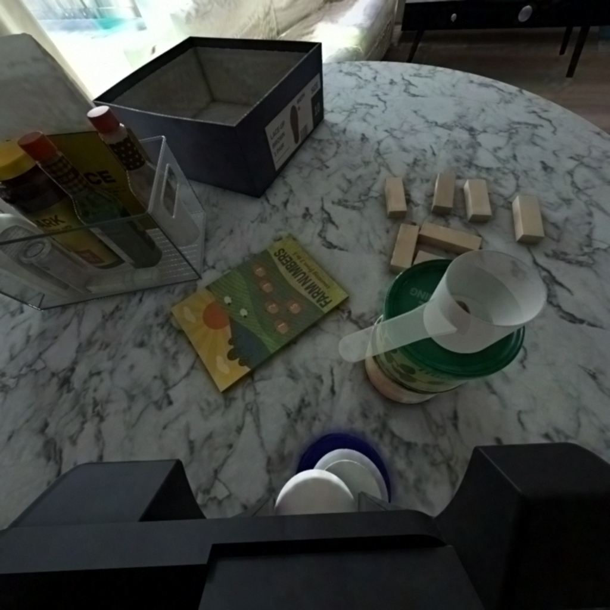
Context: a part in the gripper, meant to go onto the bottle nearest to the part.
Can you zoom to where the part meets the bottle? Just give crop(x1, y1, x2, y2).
crop(240, 410, 440, 610)
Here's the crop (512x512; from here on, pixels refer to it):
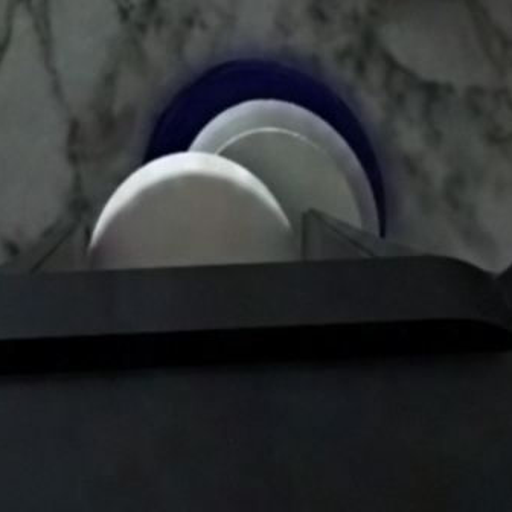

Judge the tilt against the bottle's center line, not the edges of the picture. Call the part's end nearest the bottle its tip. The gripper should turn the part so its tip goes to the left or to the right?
So the tip goes to the right.

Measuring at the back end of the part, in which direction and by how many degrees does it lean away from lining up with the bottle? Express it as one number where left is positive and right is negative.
-7.1°
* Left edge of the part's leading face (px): (83, 280)

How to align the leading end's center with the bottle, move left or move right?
Right

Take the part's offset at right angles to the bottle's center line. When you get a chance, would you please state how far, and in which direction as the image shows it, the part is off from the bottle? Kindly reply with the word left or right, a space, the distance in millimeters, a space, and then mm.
left 18.5 mm
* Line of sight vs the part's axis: 20.2°
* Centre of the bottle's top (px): (276, 230)

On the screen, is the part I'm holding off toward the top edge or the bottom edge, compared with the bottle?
bottom

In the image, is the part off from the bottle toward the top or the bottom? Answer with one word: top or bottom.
bottom

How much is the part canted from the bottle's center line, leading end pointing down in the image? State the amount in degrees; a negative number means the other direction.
-9.3

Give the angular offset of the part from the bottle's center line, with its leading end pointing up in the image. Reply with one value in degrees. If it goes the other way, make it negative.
9.3
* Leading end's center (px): (193, 277)
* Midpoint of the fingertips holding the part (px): (189, 235)
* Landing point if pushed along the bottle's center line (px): (198, 262)
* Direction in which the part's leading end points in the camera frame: [-0.02, 0.33, 0.94]
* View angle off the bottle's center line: 8.3°

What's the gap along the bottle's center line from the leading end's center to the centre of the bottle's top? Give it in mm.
Can't tell exactly when looking along the axis: probably 0 to 20 mm. A look from the side would help.
